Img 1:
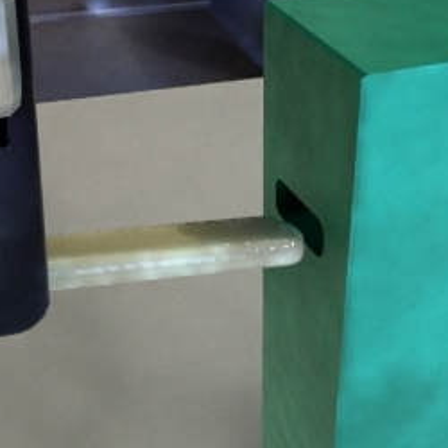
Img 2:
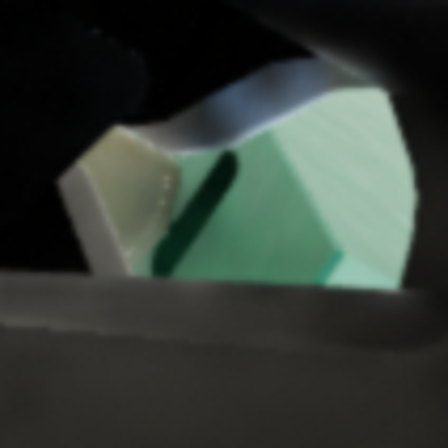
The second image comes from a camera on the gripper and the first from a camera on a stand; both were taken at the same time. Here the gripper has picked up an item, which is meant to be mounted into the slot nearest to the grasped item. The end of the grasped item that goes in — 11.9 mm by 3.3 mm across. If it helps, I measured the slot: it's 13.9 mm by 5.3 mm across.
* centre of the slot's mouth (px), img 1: (298, 217)
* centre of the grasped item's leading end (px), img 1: (297, 236)
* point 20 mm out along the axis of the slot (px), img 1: (146, 250)
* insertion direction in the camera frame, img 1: [0.89, -0.26, 0.38]
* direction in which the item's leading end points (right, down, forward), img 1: [0.89, -0.16, 0.43]
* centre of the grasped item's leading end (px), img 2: (164, 225)
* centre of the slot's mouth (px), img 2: (194, 216)
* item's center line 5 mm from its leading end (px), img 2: (120, 200)
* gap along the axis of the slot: 1.3 mm
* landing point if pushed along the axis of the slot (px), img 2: (177, 232)
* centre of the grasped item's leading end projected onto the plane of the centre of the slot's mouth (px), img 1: (306, 234)

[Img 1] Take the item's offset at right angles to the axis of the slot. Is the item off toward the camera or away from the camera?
toward the camera

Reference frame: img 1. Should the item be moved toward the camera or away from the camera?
away from the camera

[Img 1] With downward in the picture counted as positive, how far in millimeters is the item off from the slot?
+2.3 mm

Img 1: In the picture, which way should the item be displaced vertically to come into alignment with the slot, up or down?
Up

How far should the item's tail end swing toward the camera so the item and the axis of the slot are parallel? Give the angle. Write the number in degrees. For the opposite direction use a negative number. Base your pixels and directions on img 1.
-2

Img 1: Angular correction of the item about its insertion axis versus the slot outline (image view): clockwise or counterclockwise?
clockwise

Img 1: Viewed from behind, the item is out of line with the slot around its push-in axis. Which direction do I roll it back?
Clockwise

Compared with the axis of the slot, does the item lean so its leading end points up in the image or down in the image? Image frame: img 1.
down

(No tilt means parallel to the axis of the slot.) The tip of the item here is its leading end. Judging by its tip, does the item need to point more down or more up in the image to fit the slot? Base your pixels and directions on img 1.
up

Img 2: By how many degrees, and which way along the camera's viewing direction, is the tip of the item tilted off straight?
7° away from the camera

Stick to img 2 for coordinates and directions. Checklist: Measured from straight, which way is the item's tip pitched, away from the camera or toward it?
The tip is pitched 7° away from the camera.
